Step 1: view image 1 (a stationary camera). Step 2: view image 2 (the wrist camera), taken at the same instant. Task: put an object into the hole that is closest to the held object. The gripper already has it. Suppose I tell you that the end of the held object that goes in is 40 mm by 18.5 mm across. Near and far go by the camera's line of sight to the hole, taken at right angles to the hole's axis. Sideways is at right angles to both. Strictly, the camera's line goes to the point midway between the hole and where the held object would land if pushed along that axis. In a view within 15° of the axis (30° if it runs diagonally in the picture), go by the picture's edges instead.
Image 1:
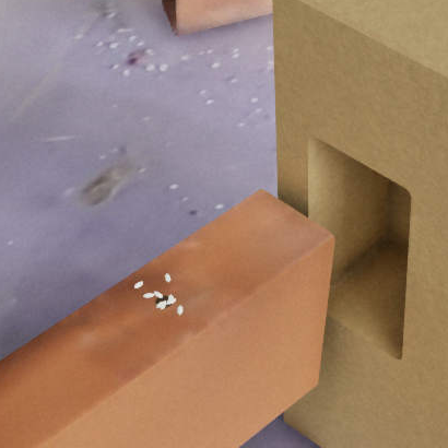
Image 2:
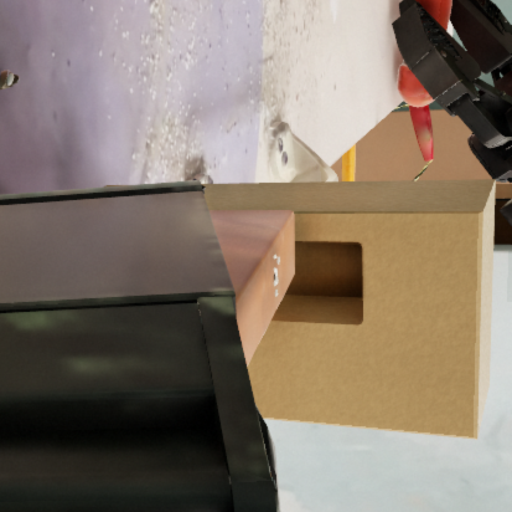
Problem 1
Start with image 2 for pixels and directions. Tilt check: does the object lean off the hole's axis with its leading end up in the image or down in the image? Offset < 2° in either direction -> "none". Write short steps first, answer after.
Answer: Leading end at x=219, y=243
10 mm back along its center line: x=211, y=253
If it were straight, that would be at x=208, y=253
The difference has a component of 0.8 px up in the image
At about 3.63 px/mm, that's 0.8 / 3.63 = 0.2 mm
Its tail end leans asin(0.2 / 10) = 1° that way, so its leading end points down in the image
Answer: none
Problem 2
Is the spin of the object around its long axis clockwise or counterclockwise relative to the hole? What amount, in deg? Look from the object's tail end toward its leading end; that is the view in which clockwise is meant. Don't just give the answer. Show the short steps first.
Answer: Across its leading end, its midline runs from x=148, y=243 to x=294, y=244
Matched to the hole, that would run from x=148, y=244 to x=294, y=242
So it's rolled about 1° clockwise
Answer: 1° clockwise
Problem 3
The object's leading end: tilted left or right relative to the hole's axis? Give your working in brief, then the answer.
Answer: Leading end at x=219, y=243
10 mm back along its center line: x=211, y=253
If it were straight, that would be at x=208, y=253
The difference has a component of 3.7 px right
At about 3.68 px/mm, that's 3.7 / 3.68 = 1.0 mm
Its tail end leans asin(1.0 / 10) = 6° that way, so its leading end points left
Answer: left
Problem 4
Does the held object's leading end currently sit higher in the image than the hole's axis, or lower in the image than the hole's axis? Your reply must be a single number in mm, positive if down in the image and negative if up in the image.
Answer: -10.0
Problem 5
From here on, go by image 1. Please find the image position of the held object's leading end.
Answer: x=289, y=290
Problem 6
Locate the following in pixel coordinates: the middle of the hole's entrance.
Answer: x=356, y=251
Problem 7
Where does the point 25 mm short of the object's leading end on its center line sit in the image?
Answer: x=196, y=358
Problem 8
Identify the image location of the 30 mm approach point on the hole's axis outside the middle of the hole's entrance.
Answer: x=243, y=348
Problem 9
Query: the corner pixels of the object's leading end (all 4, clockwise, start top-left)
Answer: x=259, y=186, x=335, y=235, x=317, y=387, x=248, y=338
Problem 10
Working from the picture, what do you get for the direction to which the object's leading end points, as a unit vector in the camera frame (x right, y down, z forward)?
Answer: [0.66, -0.46, 0.60]
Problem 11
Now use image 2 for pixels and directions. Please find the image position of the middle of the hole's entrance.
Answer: x=278, y=281
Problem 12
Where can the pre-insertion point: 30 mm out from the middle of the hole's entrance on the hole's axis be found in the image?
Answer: x=248, y=316
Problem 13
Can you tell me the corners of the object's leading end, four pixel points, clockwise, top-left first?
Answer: x=147, y=210, x=294, y=210, x=294, y=277, x=150, y=274
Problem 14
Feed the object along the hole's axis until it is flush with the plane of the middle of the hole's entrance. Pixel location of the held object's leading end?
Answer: x=225, y=238
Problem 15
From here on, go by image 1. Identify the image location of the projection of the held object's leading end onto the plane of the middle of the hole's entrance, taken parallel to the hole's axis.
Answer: x=307, y=274
